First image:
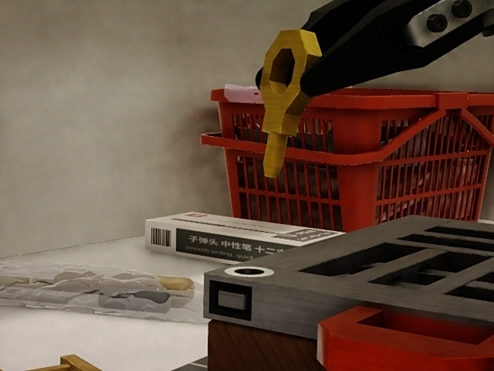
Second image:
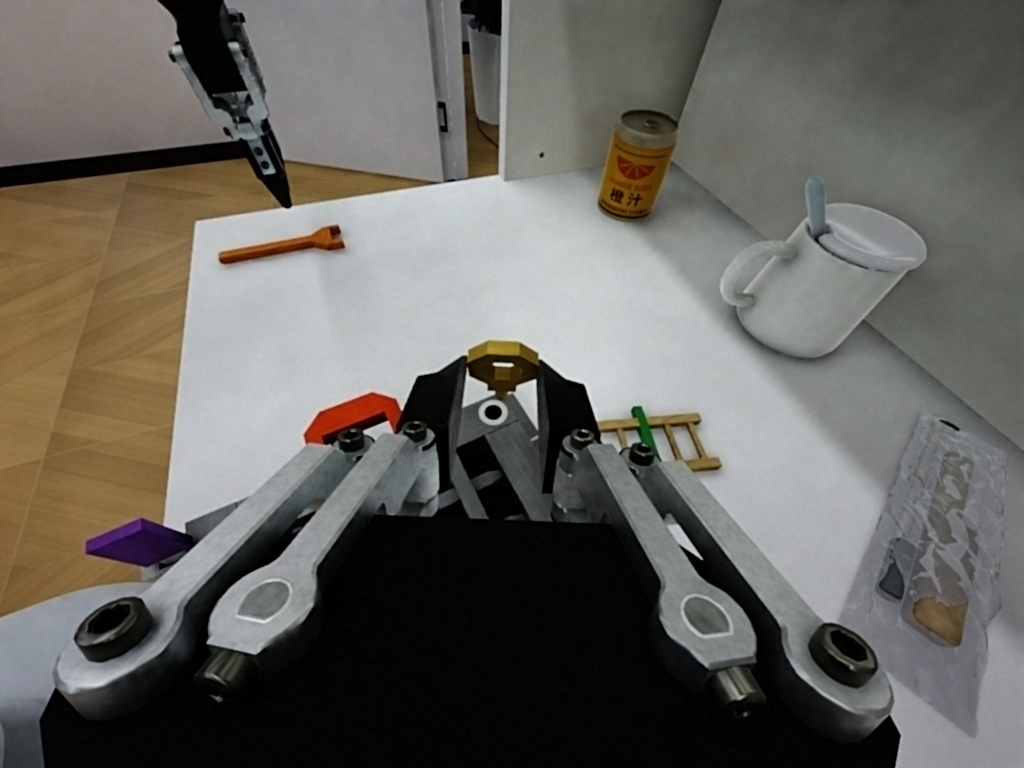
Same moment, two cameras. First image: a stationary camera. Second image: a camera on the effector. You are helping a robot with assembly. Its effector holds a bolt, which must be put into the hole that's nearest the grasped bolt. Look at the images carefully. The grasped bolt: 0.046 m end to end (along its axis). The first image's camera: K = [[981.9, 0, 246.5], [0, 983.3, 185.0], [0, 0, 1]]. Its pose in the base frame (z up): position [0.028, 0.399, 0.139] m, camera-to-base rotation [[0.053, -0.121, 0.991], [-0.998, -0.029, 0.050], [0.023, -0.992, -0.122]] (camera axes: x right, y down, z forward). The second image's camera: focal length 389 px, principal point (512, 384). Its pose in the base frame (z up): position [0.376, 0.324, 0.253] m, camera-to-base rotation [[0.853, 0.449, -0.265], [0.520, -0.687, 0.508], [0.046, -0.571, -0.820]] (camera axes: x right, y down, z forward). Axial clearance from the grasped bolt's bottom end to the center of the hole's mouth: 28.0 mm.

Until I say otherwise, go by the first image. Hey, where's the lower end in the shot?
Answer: (270, 177)
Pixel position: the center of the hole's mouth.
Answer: (249, 271)
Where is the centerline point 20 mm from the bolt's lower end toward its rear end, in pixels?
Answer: (282, 113)
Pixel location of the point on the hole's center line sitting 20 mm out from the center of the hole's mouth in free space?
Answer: (250, 206)
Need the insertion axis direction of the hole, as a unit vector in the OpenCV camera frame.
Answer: [-0.02, 0.99, 0.12]
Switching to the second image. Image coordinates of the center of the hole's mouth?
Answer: (493, 412)
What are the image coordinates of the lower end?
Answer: (501, 397)
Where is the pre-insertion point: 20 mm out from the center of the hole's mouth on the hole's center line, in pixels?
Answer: (493, 391)
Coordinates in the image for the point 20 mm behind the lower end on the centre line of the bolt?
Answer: (502, 378)
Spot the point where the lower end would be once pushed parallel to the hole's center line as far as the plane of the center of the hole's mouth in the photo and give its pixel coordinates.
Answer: (500, 427)
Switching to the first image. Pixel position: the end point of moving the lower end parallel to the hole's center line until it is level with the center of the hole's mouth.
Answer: (268, 267)
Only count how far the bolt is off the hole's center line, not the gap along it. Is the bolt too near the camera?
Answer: No
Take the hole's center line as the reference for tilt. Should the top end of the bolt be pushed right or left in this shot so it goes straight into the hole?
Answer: Left.
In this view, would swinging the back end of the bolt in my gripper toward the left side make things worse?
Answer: No
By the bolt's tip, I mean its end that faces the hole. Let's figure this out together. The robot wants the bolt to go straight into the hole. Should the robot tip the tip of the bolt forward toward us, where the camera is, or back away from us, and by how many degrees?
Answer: Back away from us, 5 degrees.
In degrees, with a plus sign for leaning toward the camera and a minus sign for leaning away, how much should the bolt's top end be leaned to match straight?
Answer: +5°
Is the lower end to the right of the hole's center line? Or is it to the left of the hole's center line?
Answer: Right
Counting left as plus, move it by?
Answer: 5.7 mm
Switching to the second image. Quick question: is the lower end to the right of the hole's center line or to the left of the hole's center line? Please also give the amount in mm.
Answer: Right, 3.8 mm
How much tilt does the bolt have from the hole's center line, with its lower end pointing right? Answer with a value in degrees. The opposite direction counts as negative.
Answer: 0
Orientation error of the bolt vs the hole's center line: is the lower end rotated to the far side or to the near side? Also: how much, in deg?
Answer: Far side, 11 degrees
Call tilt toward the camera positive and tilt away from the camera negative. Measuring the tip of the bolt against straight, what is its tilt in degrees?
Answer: -11°
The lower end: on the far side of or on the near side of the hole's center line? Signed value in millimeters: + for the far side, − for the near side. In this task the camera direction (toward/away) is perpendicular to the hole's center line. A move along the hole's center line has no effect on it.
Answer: -8.7
